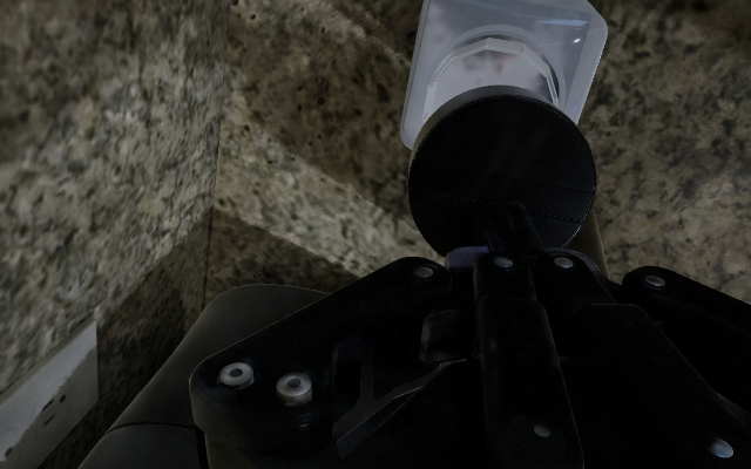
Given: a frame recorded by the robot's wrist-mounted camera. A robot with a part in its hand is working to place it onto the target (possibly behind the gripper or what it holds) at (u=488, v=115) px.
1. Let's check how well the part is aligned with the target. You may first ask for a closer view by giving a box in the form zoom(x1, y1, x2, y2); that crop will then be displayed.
zoom(320, 20, 650, 350)
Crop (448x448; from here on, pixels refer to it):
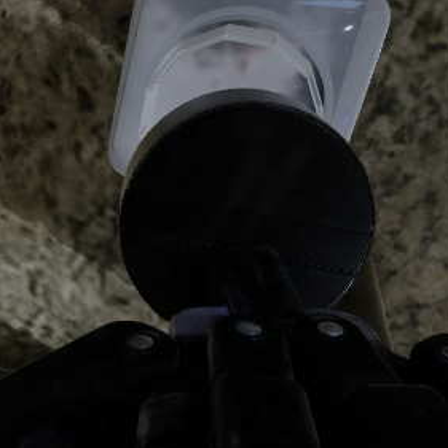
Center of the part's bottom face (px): (234, 203)
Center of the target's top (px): (228, 129)
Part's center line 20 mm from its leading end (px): (244, 230)
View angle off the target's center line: 15.7 degrees
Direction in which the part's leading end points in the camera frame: [0.08, -0.40, 0.91]
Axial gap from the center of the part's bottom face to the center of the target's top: 28.8 mm
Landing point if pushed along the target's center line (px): (240, 166)

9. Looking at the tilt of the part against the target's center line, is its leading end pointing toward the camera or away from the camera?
Away

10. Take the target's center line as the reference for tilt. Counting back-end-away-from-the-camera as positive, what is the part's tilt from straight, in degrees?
-5.4 degrees

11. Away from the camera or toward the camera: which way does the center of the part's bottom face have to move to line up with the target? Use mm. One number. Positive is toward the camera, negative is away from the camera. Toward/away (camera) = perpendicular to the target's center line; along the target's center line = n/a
+9.8

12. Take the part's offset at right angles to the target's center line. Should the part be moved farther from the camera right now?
No

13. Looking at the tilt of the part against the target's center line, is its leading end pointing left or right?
Left

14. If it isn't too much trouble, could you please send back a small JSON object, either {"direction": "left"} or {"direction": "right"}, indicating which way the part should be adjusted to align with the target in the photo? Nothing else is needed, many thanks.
{"direction": "left"}

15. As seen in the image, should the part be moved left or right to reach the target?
Left

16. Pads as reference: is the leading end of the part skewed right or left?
Right
